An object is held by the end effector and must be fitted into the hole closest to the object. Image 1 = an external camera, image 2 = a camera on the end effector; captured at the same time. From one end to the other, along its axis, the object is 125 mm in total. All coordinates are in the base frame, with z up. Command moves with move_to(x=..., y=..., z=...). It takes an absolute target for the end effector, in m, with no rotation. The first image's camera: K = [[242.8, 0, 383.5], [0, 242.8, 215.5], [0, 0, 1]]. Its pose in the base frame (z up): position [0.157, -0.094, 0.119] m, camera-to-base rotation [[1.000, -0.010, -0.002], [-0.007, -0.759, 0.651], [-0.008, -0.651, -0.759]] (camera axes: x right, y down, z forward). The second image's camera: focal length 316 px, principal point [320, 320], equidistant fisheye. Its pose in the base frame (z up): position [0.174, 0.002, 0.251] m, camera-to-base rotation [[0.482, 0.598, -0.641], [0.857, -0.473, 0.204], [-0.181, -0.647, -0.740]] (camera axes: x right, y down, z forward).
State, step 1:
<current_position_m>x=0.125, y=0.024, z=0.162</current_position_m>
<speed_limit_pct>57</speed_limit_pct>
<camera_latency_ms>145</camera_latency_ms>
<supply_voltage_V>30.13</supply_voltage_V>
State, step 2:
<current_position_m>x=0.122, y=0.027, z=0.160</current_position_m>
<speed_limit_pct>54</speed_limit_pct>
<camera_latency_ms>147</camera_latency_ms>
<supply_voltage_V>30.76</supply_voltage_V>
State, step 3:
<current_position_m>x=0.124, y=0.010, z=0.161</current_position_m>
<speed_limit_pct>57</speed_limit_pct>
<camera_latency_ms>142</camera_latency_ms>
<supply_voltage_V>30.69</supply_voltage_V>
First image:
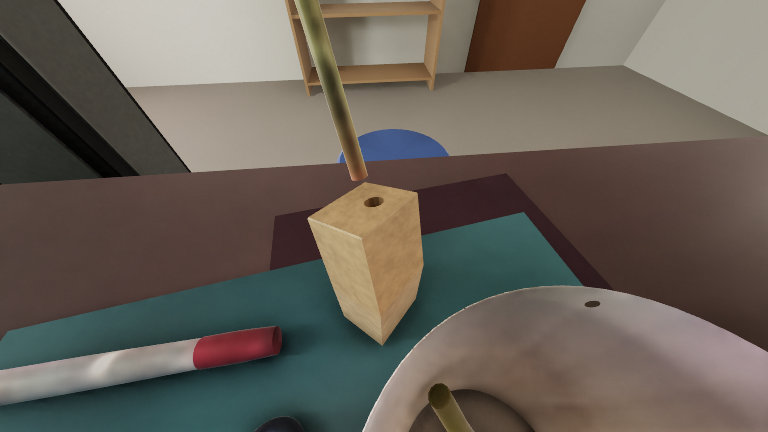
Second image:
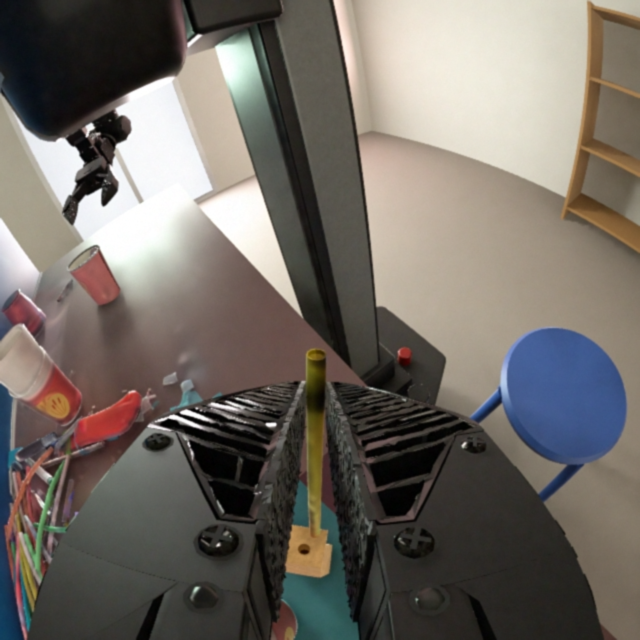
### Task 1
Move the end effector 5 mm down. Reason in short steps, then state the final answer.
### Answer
Now at x=0.124, y=0.010, z=0.161
Move by x=0.000, y=0.000, z=-0.005
x: 0.124 + 0.000 = 0.124
y: 0.010 + 0.000 = 0.010
z: 0.161 - 0.005 = 0.156
=> move_to(x=0.124, y=0.010, z=0.156)
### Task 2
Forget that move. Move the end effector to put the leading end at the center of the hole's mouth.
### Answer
move_to(x=0.129, y=0.000, z=0.159)
